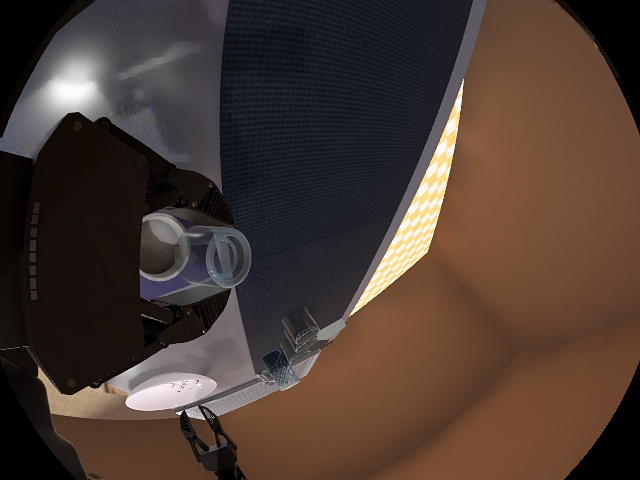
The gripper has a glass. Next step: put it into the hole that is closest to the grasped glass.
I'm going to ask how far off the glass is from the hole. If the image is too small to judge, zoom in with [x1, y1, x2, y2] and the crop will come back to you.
[110, 150, 290, 330]
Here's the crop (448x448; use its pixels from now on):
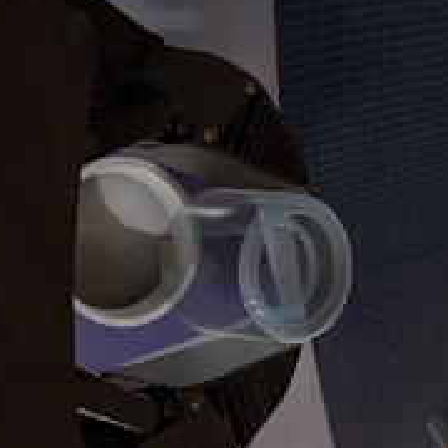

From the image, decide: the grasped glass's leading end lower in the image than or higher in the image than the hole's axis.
Lower

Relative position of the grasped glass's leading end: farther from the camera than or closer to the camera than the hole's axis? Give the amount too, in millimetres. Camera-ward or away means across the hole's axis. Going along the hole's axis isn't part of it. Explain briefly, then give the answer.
Leading end at x=222, y=261, hole at x=124, y=242
Gap along the axis ≈ 10.3 mm
Pushed straight in, it lands at x=212, y=260
Its miss has a component of 89.3 px farther from the camera
Scale that way ≈ 2.66 px/mm
Offset = 89.3 / 2.66 = 33.6 mm
Answer: Farther, 33.6 mm

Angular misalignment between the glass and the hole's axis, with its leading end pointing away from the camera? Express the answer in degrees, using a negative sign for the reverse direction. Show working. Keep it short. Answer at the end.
Leading end at x=222, y=261
30 mm back along its center line: x=275, y=267
If it were straight, that would be at x=256, y=266
The difference has a component of 20.0 px farther from the camera
At about 2.91 px/mm, that's 20.0 / 2.91 = 6.9 mm
Its tail end leans asin(6.9 / 30) = 13° that way, so its leading end points closer to the camera
Answer: -13

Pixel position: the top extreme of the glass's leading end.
x=229, y=189

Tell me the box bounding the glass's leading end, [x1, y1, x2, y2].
[159, 188, 276, 334]

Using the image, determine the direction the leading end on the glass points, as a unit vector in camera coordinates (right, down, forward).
[-0.89, -0.01, 0.45]

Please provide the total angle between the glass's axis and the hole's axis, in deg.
13 degrees
